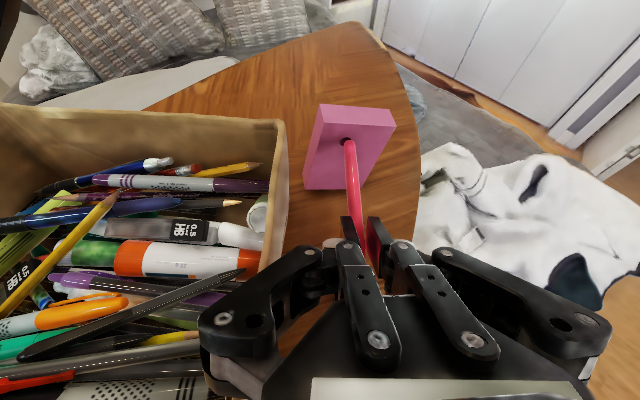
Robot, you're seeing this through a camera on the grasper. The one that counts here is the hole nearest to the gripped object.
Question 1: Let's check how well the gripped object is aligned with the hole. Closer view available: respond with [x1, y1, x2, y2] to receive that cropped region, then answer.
[290, 110, 390, 210]
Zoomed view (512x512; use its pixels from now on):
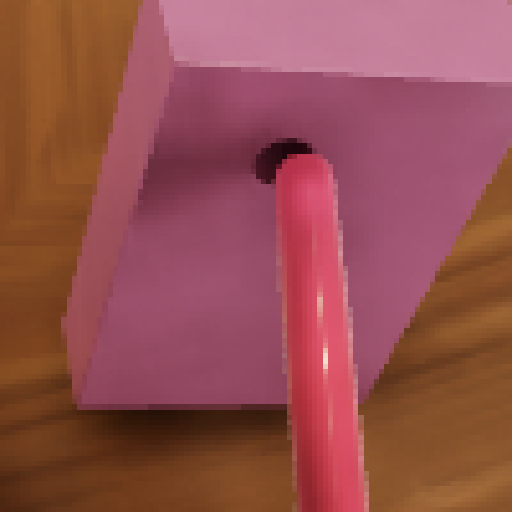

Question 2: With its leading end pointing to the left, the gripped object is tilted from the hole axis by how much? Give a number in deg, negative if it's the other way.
-9

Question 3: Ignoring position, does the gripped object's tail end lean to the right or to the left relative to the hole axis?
left

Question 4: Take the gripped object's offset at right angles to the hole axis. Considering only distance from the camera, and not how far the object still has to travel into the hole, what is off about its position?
It is too close to the camera

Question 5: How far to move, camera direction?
6.0 mm away from the camera.

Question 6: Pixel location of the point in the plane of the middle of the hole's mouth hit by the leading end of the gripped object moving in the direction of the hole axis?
(293, 132)

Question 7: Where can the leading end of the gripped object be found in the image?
(303, 165)

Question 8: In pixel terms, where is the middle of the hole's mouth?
(284, 163)

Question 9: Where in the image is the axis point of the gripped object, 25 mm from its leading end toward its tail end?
(313, 291)
